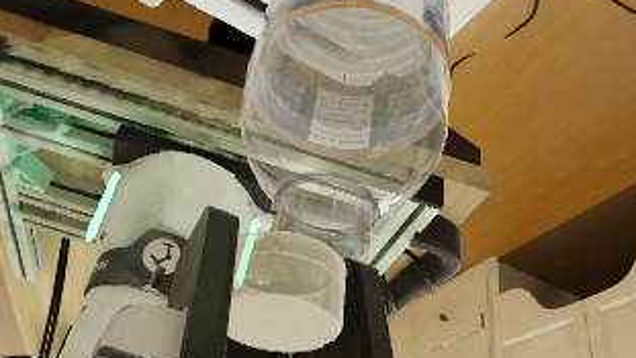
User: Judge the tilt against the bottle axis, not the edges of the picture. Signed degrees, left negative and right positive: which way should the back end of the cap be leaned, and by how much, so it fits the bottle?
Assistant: -5.1°
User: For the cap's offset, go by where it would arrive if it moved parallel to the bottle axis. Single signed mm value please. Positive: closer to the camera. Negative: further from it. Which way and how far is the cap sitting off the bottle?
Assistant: 16.2
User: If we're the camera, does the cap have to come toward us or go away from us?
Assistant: away from us
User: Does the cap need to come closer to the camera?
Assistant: No.
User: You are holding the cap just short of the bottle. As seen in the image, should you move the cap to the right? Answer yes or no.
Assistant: Yes
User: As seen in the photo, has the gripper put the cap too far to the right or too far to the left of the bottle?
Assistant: It has put it too far to the left.
